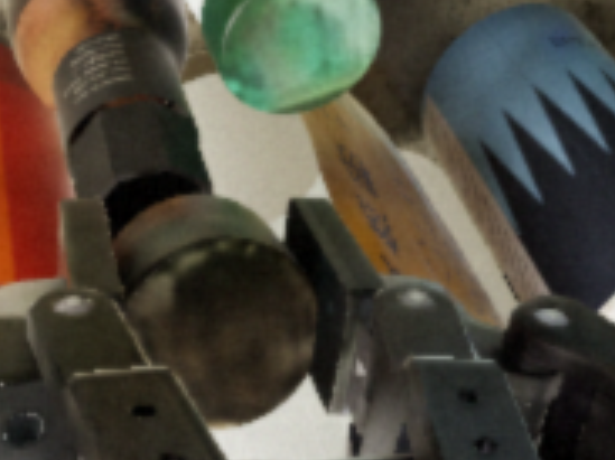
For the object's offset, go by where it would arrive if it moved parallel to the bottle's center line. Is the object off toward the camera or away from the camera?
toward the camera

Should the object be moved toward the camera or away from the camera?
away from the camera

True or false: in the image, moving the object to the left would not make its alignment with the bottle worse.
True

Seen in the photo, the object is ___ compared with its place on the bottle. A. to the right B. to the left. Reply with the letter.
A

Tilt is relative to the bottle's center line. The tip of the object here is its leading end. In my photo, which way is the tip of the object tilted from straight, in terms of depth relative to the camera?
Away from the camera
